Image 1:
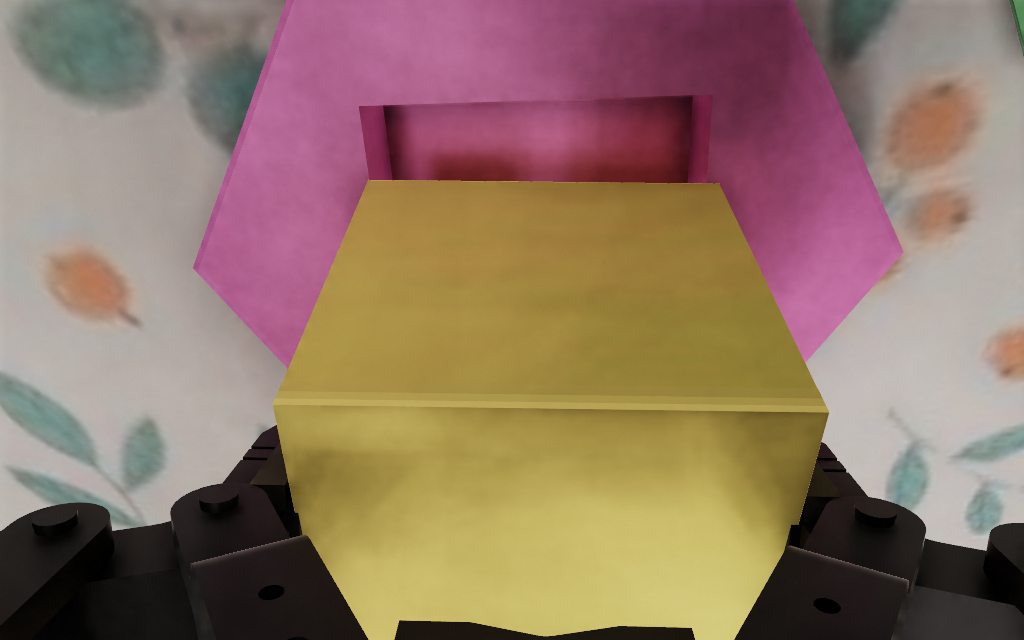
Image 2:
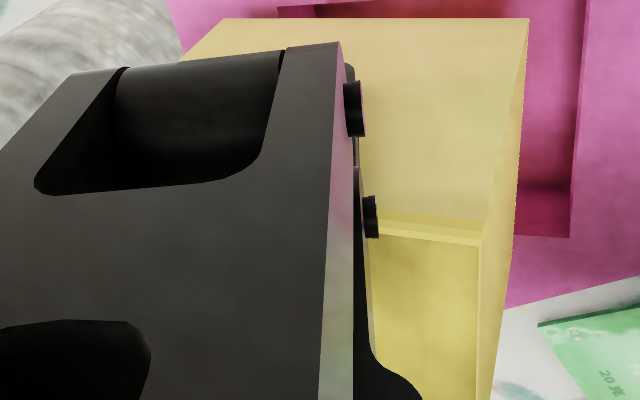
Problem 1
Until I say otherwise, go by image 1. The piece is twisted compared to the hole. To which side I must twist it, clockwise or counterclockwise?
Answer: Counterclockwise
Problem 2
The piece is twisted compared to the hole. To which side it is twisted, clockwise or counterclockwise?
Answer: Clockwise
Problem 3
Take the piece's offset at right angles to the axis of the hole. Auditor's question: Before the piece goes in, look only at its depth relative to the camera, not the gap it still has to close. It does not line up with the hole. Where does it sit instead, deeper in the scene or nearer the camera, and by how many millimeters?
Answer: Deeper in the scene, 12.7 mm
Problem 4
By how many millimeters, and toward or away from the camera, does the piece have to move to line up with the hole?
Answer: 12.7 mm toward the camera.
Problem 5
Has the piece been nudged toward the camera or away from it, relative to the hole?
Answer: Away from it
